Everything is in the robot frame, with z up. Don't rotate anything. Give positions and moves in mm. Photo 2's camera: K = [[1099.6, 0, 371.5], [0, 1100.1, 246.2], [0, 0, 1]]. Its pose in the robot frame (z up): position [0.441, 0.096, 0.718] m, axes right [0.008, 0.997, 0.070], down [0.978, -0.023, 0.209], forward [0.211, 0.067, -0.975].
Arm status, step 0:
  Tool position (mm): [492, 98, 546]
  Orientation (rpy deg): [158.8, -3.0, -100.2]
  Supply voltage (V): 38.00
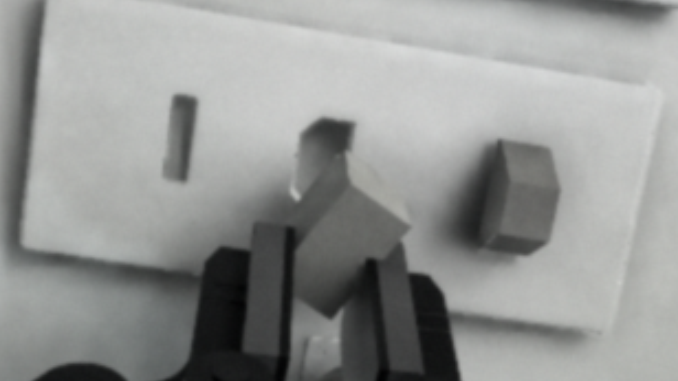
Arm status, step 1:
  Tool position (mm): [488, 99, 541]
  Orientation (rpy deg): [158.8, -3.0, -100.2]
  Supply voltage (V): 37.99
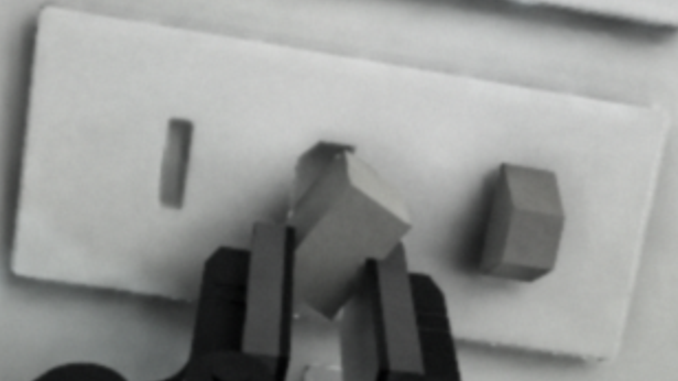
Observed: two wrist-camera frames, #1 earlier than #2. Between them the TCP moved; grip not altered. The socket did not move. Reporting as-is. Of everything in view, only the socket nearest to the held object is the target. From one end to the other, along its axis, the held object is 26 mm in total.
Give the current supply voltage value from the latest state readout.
37.99 V
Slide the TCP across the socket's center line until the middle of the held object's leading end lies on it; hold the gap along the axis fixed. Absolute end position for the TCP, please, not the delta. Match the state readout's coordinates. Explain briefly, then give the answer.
Now at [488, 99, 541]
Move by [0, -2, 0]
x: 488 + 0 = 488
y: 99 - 2 = 97
z: 541 + 0 = 541
Answer: [488, 97, 541]
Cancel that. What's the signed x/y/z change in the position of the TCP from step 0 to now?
[-4, 1, -5]
